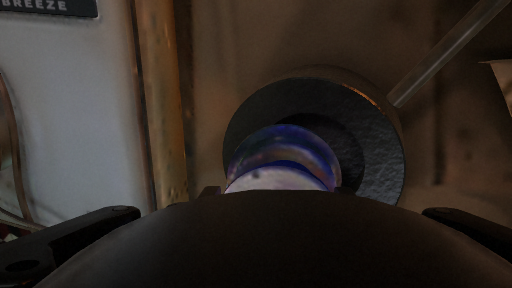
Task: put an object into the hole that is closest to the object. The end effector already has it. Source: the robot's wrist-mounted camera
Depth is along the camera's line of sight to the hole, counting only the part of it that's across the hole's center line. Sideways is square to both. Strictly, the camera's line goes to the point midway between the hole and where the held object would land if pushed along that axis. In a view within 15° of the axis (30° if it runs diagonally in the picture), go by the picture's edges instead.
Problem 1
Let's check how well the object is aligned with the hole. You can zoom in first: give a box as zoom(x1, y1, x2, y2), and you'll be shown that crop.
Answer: zoom(160, 40, 400, 280)
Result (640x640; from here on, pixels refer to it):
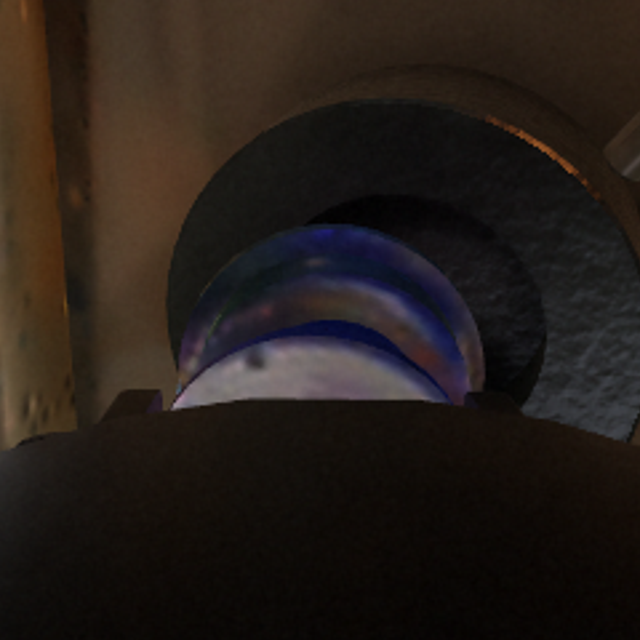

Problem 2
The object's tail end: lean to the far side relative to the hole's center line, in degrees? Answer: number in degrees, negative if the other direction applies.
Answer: -11

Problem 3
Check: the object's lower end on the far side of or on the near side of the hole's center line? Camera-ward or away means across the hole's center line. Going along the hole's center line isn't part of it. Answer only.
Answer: far side

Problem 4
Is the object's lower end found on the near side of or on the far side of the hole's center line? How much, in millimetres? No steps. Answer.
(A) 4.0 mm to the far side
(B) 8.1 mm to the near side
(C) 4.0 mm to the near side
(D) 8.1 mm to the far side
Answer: A

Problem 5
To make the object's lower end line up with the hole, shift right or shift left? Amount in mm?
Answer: 8.4 mm right

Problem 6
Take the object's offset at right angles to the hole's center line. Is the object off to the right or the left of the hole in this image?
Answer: The left

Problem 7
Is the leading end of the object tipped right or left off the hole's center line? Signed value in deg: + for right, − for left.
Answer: -10

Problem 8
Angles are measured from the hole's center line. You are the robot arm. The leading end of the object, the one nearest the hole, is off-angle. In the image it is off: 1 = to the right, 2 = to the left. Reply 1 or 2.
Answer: 2

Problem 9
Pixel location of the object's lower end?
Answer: (324, 380)

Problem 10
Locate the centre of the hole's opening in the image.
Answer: (393, 342)

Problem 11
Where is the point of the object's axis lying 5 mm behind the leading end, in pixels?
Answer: (324, 390)

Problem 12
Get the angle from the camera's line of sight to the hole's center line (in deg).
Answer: 27

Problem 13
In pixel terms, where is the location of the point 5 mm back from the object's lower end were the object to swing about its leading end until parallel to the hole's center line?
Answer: (317, 392)

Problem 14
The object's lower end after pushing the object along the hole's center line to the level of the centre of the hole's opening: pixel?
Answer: (346, 339)
